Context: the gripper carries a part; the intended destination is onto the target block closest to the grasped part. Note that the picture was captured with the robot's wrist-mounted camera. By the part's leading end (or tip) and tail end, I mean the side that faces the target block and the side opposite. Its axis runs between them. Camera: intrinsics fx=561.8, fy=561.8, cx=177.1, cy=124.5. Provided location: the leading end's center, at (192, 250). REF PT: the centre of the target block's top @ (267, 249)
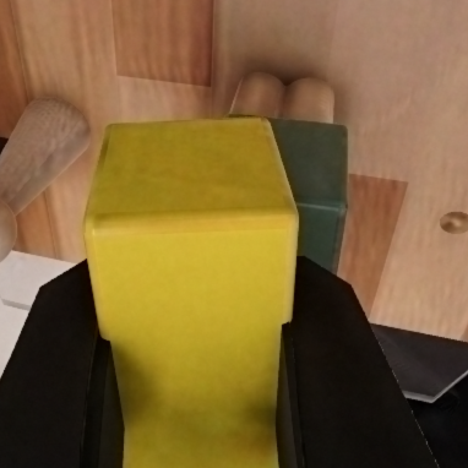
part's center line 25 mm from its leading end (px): (196, 355)
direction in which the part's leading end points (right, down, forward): [0.00, -0.48, 0.88]
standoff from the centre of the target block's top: 6.8 mm
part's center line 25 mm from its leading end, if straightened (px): (157, 360)
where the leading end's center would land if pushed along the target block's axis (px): (199, 226)
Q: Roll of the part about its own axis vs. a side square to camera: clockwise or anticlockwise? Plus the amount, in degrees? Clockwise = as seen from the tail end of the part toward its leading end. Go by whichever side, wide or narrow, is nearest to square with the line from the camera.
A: 0 degrees
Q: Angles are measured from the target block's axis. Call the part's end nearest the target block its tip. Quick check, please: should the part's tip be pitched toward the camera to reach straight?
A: Yes
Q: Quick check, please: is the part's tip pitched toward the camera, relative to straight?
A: No
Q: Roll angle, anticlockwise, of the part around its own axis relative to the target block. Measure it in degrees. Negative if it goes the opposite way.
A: 1
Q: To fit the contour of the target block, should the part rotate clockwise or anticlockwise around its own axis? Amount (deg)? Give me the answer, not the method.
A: clockwise, 1 degree
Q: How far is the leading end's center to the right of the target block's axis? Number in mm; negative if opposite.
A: -14.6
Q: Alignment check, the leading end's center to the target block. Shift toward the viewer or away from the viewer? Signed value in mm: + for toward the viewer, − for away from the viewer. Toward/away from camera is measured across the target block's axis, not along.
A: -1.2
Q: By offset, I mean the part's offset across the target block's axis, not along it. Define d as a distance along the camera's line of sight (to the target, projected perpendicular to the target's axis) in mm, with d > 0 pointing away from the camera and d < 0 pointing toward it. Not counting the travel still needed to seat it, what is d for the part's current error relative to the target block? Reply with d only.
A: -1.2
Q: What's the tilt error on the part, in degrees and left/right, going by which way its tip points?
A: 14° left
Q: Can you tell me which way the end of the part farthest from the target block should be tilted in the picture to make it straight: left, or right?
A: Left
